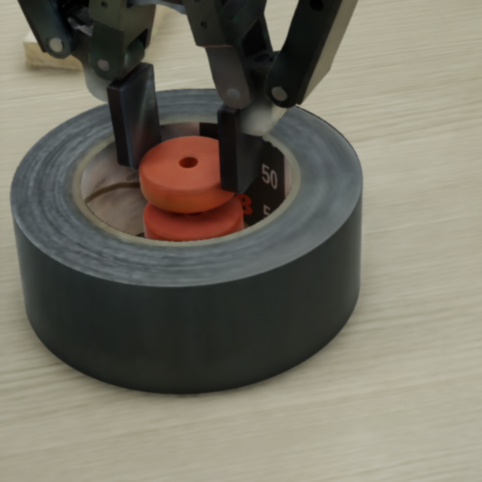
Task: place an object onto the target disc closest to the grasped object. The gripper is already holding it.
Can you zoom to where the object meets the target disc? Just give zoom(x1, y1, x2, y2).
zoom(70, 90, 270, 290)
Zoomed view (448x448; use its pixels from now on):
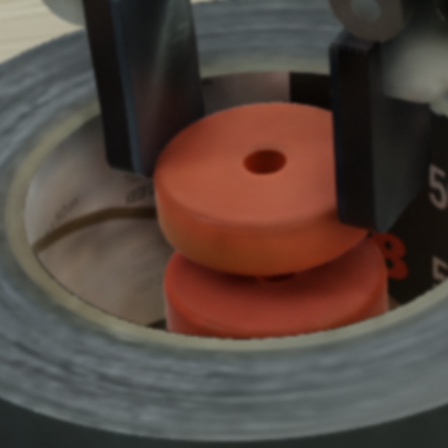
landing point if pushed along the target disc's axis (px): (271, 235)
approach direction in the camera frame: [0.03, 0.80, 0.59]
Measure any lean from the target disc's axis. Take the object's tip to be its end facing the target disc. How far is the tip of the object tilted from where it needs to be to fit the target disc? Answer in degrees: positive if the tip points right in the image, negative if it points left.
+2°
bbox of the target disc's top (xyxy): [163, 206, 386, 335]
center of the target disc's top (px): (274, 269)
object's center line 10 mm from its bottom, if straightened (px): (266, 162)
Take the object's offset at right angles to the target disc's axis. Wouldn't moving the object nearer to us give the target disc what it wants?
Yes
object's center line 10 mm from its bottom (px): (264, 163)
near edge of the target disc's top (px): (278, 335)
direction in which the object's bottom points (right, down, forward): [0.06, 0.79, 0.61]
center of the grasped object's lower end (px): (269, 212)
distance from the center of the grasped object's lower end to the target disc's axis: 0.0097 m
